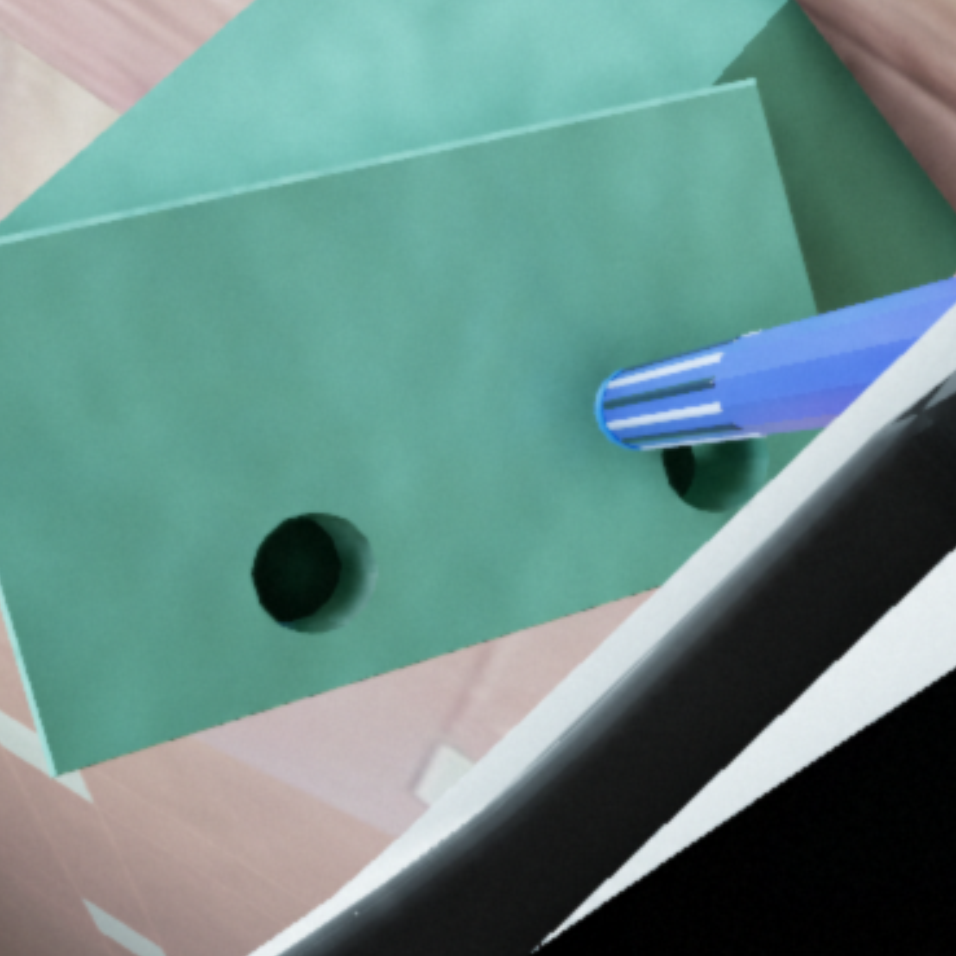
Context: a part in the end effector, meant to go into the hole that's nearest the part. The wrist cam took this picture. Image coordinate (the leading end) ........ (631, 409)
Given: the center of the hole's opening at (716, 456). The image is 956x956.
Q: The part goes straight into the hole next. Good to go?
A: No. Tilt the part's back end 2.6° further from the camera, pivoting on its leading end. Move the part 4.9 mm toward the bottom of the picture and 7.3 mm further from the camera. Then push it straight in.
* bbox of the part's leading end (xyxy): [590, 367, 672, 450]
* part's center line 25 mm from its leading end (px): (713, 393)
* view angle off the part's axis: 13.3°
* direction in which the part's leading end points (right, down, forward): [-0.36, 0.04, 0.93]
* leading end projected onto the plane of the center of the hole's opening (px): (623, 410)
